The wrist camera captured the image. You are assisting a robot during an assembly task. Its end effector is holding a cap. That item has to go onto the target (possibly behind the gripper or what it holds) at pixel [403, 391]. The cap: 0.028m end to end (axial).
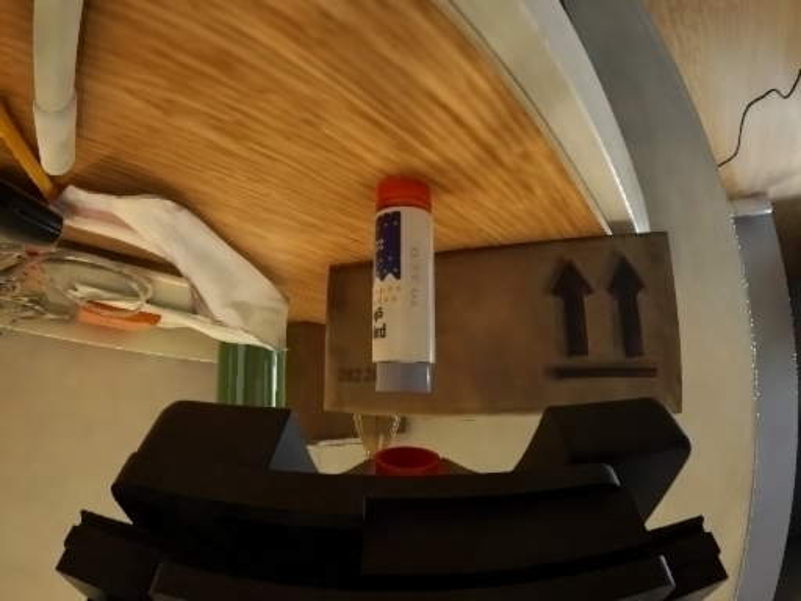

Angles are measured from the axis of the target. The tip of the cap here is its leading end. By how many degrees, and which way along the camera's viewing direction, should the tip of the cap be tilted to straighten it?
12° away from the camera
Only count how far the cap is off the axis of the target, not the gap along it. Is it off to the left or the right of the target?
right
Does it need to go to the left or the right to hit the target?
left
